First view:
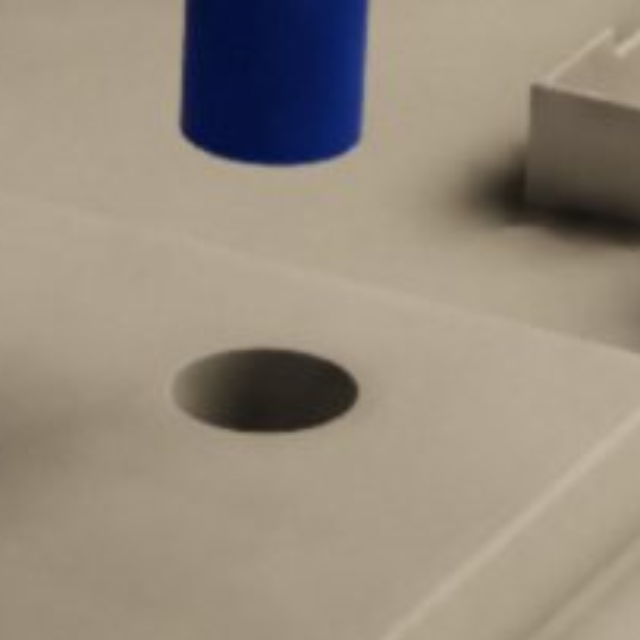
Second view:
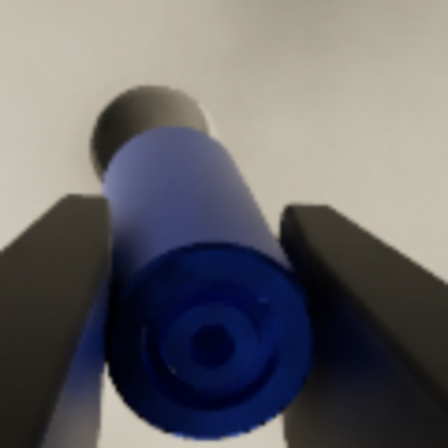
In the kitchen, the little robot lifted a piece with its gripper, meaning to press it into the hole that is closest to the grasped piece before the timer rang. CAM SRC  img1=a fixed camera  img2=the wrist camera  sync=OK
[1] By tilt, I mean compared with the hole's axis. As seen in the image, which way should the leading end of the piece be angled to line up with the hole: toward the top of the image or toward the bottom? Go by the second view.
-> bottom

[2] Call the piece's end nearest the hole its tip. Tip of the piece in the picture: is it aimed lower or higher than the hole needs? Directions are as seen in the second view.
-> higher

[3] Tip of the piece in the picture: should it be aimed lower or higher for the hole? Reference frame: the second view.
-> lower

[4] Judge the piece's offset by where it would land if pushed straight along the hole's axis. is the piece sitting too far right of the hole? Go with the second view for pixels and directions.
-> yes

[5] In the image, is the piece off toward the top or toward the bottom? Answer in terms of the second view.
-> Bottom

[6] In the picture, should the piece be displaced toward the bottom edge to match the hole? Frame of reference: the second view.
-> No
